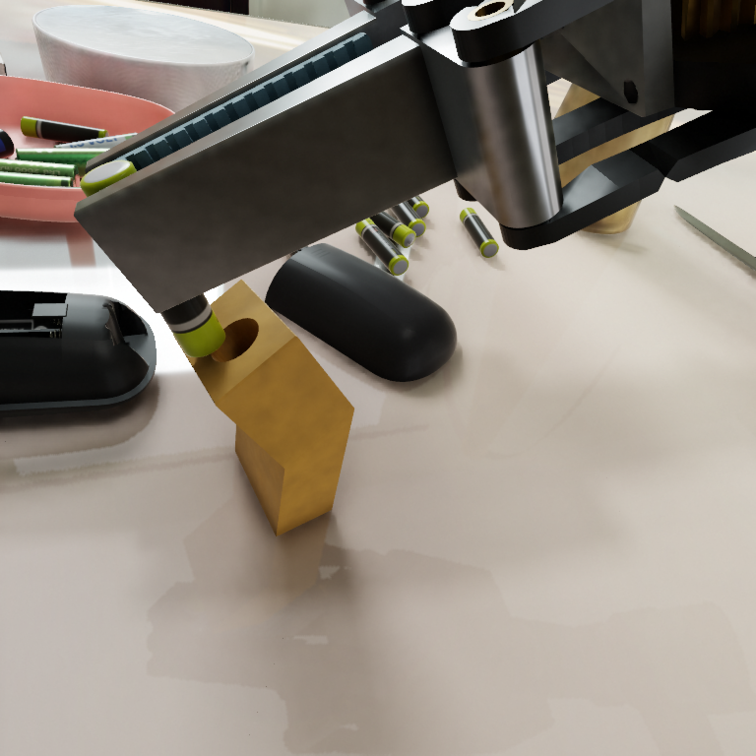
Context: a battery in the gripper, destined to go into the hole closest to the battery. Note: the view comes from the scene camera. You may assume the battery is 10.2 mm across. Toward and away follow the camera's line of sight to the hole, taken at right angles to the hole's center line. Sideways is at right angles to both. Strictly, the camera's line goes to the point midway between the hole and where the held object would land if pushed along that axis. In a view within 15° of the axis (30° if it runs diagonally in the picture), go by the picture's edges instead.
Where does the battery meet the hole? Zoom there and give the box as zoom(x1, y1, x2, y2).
zoom(120, 270, 290, 440)
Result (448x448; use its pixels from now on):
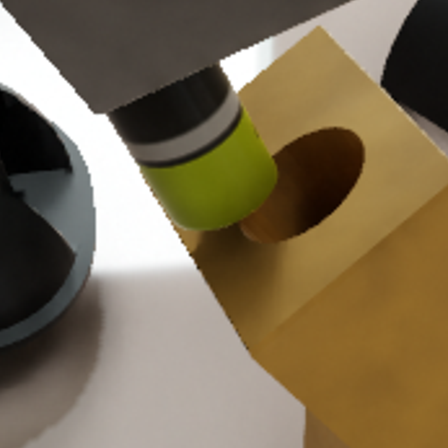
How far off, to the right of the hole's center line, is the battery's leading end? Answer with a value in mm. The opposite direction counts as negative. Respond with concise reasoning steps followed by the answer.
Leading end at [230, 203], hole at [301, 183]
Gap along the axis ≈ 1.0 mm
Pushed straight in, it lands at [237, 210]
Its miss has a component of 64.6 px to the left
Scale that way ≈ 11.27 px/mm
Offset = 64.6 / 11.27 = 5.7 mm
Final answer: -5.7
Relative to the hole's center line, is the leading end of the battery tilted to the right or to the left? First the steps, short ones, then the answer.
Leading end at [230, 203]
10 mm back along its center line: [180, 118]
If it were straight, that would be at [158, 130]
The difference has a component of 24.5 px to the right
At about 11.9 px/mm, that's 24.5 / 11.9 = 2.1 mm
Its tail end leans asin(2.1 / 10) = 12° that way, so its leading end points to the left
Final answer: left
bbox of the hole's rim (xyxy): [238, 127, 364, 243]
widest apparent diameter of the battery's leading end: 114 px
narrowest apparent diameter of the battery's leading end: 63 px
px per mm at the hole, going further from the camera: 6.2
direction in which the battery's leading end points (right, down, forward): [0.23, 0.69, 0.69]
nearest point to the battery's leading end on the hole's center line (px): [294, 176]
